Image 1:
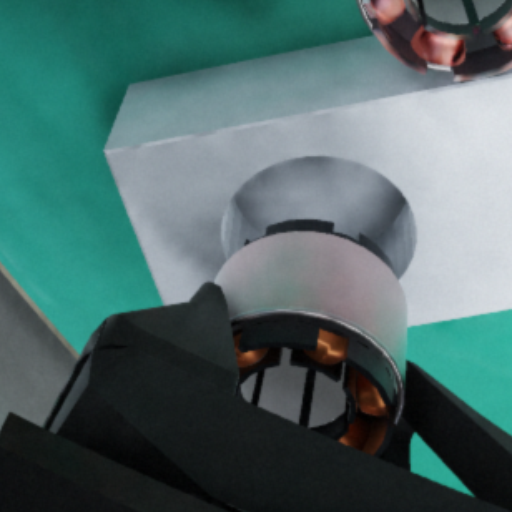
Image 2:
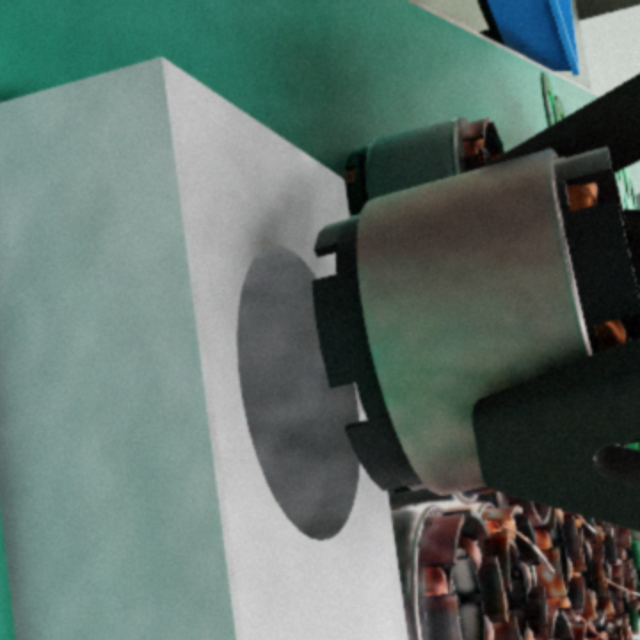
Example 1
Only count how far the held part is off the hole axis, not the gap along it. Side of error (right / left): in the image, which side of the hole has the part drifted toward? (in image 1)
Left

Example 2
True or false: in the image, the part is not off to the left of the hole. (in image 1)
False

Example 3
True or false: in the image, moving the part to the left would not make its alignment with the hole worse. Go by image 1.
False

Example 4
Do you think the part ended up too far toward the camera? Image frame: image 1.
No

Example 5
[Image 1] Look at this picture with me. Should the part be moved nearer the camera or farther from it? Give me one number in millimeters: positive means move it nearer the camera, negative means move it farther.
+6.1 mm

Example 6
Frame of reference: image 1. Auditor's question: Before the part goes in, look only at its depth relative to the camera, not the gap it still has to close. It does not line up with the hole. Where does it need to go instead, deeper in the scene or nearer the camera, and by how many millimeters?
Nearer the camera, 6.1 mm

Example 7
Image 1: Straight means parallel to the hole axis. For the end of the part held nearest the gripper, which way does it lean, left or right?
left

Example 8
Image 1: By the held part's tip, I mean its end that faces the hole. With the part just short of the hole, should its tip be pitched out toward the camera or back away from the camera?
Out toward the camera

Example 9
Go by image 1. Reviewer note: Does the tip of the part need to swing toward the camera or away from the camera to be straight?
The tip needs to swing 1.7° toward the camera.
